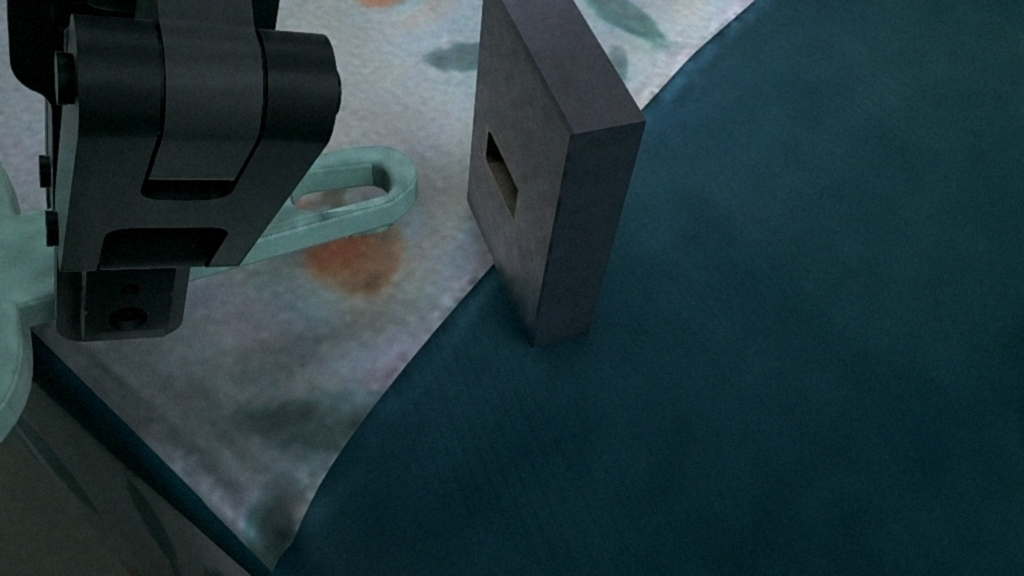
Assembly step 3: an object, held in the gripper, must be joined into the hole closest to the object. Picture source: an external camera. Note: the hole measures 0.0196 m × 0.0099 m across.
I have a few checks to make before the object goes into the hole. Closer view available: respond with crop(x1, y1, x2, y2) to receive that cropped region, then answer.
crop(250, 30, 580, 360)
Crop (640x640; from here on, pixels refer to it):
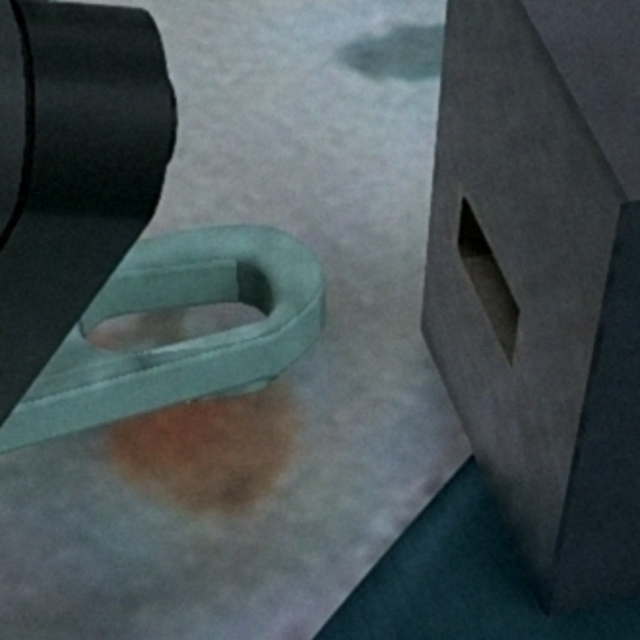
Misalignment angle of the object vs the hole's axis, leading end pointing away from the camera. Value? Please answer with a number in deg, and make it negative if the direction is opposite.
-1
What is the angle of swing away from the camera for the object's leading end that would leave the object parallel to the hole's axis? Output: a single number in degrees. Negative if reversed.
+1
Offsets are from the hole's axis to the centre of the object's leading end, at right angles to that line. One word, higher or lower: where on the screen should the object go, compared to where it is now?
lower
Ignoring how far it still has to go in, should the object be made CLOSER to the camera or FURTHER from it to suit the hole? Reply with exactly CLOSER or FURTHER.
FURTHER
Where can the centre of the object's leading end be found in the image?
(322, 282)
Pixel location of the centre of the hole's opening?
(487, 278)
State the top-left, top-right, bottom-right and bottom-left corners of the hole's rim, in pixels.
(462, 188), (520, 309), (511, 368), (456, 249)
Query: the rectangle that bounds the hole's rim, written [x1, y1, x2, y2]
[456, 188, 520, 368]
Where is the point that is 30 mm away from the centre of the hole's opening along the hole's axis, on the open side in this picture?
(231, 328)
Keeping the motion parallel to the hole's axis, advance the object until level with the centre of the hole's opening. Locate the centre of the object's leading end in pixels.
(491, 250)
